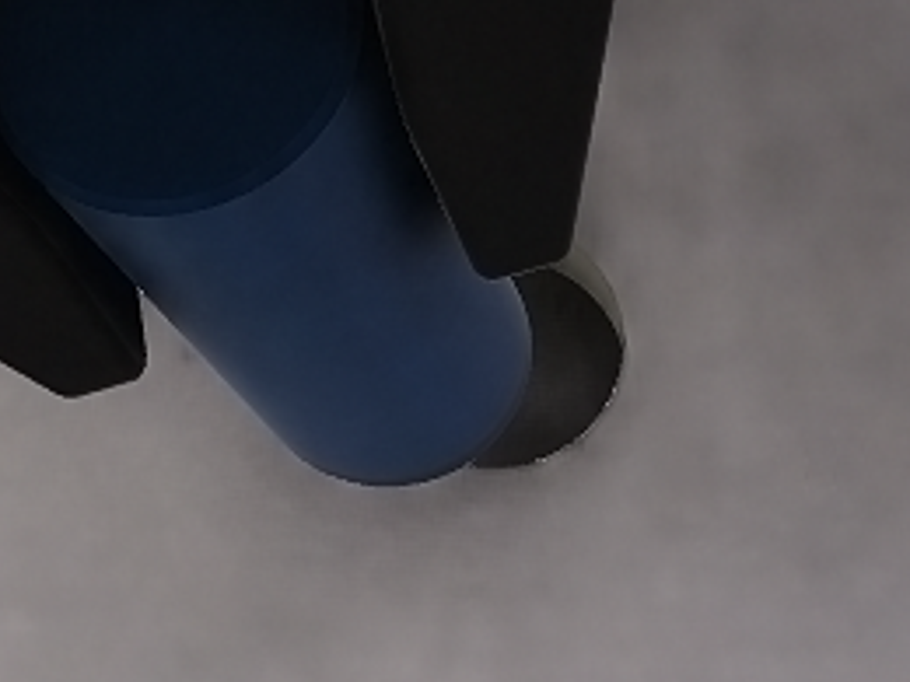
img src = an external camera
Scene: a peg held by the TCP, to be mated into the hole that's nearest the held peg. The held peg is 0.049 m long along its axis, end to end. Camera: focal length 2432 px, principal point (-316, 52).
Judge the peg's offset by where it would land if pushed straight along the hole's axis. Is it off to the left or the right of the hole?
left
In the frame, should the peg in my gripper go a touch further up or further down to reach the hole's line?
up
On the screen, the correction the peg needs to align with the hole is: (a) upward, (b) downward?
(a) upward
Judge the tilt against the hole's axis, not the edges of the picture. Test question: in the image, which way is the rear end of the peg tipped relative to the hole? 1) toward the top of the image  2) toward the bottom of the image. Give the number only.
1
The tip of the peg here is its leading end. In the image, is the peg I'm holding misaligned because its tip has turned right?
Yes
